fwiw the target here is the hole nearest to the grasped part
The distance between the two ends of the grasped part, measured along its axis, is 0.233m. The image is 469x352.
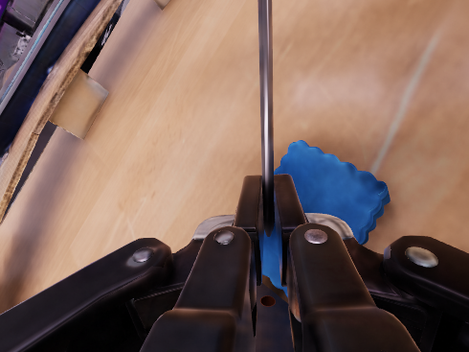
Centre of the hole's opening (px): (267, 301)
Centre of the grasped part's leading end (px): (268, 235)
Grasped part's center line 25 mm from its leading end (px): (266, 177)
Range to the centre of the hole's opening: 11.8 cm
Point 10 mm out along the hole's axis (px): (268, 280)
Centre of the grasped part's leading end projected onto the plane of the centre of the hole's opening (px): (267, 304)
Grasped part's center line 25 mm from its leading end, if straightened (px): (270, 175)
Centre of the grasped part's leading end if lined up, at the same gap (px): (269, 233)
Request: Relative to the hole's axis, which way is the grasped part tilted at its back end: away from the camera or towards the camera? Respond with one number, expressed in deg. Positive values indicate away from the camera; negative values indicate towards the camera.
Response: -5
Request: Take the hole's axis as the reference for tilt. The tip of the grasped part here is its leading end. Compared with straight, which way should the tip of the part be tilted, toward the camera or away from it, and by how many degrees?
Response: Toward the camera, 5°
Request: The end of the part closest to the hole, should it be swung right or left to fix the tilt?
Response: It should be swung left.
